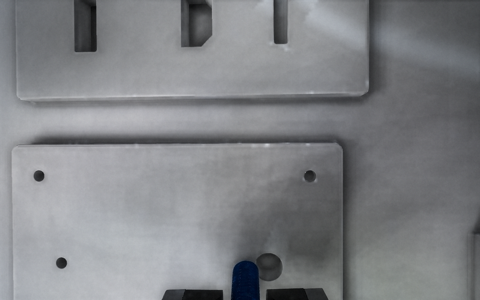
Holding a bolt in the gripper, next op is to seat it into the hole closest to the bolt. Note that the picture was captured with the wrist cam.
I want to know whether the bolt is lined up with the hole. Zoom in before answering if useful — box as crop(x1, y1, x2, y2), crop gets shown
crop(180, 180, 300, 300)
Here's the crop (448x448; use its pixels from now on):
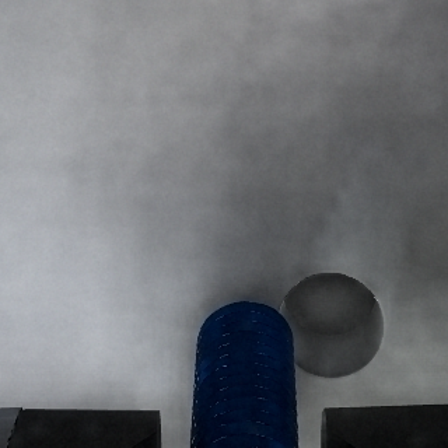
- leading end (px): (245, 338)
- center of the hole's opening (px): (330, 325)
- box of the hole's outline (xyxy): [278, 274, 382, 377]
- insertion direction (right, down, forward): [0.07, -0.01, 1.00]
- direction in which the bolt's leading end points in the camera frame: [0.02, -0.28, 0.96]
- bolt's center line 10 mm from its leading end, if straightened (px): (237, 388)
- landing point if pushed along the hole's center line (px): (246, 329)

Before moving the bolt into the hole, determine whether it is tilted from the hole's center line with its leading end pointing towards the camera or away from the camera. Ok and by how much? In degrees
towards, 15°

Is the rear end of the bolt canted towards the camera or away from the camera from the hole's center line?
away

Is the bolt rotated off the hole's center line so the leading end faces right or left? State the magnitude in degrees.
left, 4°

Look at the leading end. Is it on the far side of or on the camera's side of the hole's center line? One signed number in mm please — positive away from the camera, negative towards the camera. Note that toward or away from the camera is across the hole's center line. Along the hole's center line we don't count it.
0.9

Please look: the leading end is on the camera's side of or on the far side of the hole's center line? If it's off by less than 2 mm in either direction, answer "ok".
ok
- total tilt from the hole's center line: 16°
